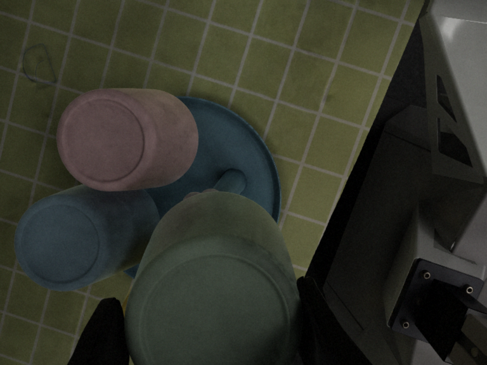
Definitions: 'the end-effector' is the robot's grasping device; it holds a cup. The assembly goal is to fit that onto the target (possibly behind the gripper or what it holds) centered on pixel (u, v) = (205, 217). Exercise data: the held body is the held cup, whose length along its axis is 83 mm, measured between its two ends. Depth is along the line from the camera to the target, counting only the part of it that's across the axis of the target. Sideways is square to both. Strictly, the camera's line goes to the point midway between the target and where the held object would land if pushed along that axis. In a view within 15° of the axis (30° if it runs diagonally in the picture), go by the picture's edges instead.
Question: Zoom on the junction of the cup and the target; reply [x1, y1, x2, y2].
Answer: [30, 75, 320, 365]
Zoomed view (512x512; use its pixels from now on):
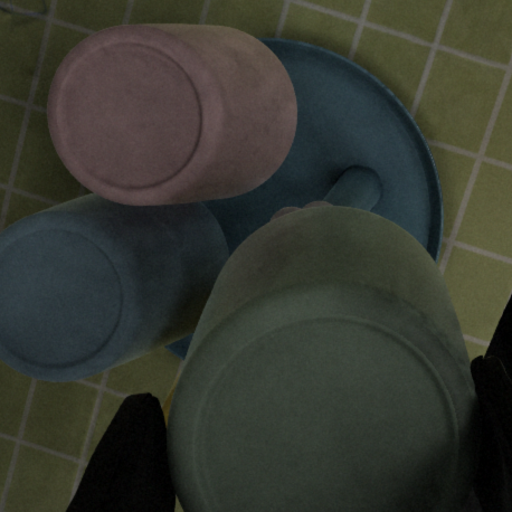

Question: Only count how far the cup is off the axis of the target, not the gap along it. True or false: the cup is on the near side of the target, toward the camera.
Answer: False

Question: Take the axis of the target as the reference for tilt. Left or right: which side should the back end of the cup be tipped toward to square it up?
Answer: Left

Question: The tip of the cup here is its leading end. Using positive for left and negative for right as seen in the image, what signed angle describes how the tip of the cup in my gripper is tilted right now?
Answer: 3°

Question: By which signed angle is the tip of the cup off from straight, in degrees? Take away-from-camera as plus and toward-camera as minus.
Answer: +8°

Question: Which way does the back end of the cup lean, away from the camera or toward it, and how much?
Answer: Toward the camera, 8 degrees.

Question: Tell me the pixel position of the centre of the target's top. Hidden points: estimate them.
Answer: [309, 251]

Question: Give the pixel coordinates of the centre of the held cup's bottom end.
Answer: [331, 329]

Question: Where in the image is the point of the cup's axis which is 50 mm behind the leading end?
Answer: [328, 385]

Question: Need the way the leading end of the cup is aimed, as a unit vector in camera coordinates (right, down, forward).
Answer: [-0.06, -0.03, 1.00]

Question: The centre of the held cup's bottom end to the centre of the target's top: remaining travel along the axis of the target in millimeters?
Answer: 11.6 mm

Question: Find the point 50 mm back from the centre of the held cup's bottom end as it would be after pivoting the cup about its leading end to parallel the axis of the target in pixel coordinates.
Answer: [303, 405]

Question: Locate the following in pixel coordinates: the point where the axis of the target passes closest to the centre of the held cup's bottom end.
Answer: [303, 260]

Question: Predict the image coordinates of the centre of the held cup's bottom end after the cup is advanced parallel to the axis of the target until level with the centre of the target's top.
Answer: [336, 317]

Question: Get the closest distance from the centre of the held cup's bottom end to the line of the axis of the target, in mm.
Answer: 23.1 mm
